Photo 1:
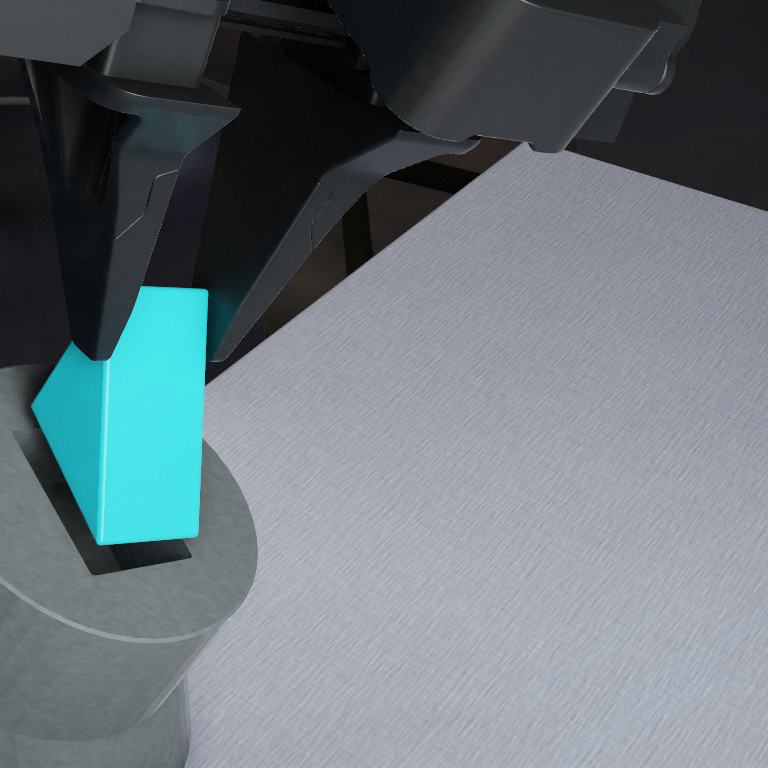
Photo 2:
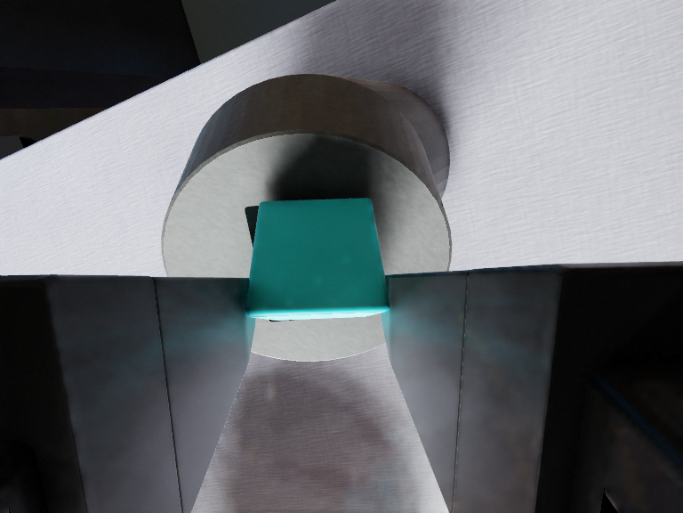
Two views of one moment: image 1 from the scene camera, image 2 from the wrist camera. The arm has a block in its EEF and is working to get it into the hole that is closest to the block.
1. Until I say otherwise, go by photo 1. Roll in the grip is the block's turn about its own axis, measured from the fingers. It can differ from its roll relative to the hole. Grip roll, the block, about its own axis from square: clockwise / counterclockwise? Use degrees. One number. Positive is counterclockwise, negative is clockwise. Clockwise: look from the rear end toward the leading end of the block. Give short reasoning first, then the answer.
Across its leading end, its midline runs from (78, 404) to (147, 543)
Square in the fingers, that would run from (79, 404) to (146, 543)
So it's rolled about 1° counterclockwise
So: 1
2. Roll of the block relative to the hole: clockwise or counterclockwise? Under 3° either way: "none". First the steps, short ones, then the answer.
Across its leading end, its midline runs from (78, 404) to (147, 543)
Matched to the hole, that would run from (74, 404) to (152, 542)
So it's rolled about 4° clockwise
So: clockwise
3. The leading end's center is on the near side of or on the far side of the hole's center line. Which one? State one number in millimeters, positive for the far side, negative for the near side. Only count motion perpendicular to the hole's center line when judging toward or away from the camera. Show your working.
Photo 1: leading end at (112, 472), hole at (102, 494)
Photo 2: leading end at (318, 261), hole at (308, 265)
Let g be the gap along the axis, d the offset away from photo 1's camera, and s the offset to the right in photo 1
s ≈ -1.0 mm
In photo 1 it looks 5.5 mm out along the axis: 0.75 g + 0.66 d = 5.5
In photo 2 it looks -1.1 mm out along the axis: 0.62 g - 0.55 d + 0.56 s = -1.1
Solving: g = 3.2 mm, d = 4.6 mm
So: 4.6
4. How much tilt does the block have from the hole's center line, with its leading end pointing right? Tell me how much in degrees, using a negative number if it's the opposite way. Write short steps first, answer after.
Leading end at (112, 472)
30 mm back along its center line: (173, 388)
If it were straight, that would be at (170, 387)
The difference has a component of 3.1 px right
At about 4.52 px/mm, that's 3.1 / 4.52 = 0.7 mm
Its rear end leans asin(0.7 / 30) = 1° that way, so its leading end points left
So: -1
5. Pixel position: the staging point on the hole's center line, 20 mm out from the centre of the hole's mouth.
(140, 438)
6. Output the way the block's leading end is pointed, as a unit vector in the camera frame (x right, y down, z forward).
[-0.53, 0.65, 0.54]
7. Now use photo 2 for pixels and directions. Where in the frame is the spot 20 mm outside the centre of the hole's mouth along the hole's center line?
(306, 313)
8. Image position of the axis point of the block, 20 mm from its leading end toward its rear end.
(319, 311)
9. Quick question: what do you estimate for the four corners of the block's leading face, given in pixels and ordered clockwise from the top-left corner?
(258, 199), (371, 196), (368, 312), (272, 316)
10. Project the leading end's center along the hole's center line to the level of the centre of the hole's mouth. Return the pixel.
(318, 254)
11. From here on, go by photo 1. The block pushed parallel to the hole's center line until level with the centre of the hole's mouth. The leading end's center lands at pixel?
(106, 481)
